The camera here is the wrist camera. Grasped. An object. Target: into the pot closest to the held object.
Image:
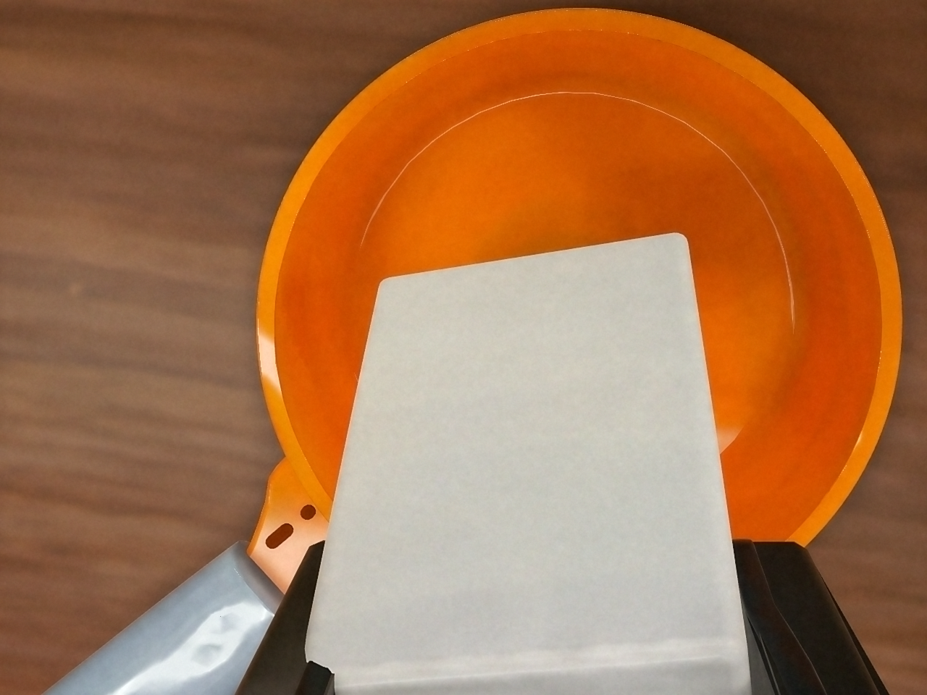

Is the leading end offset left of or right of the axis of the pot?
Left
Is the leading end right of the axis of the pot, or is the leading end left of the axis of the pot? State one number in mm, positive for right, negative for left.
-2.0
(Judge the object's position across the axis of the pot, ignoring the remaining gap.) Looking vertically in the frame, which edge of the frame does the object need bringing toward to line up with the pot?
The top edge
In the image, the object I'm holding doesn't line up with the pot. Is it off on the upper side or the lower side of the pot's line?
lower
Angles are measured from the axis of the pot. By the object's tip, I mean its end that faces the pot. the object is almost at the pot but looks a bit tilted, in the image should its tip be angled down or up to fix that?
its tip should be angled down.
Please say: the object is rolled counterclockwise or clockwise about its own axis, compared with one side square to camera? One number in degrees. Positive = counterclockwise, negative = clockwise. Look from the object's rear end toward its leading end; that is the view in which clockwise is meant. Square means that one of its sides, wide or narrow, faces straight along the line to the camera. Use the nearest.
+9.8
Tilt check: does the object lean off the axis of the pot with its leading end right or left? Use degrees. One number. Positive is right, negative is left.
-0.7
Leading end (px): (553, 381)
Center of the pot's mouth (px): (568, 345)
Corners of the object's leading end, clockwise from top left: (378, 274), (685, 225), (712, 479), (444, 509)
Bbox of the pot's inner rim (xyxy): [278, 32, 881, 620]
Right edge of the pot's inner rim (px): (880, 351)
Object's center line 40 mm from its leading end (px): (551, 633)
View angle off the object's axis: 31.7°
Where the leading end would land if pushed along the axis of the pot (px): (554, 349)
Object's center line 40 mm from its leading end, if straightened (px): (548, 502)
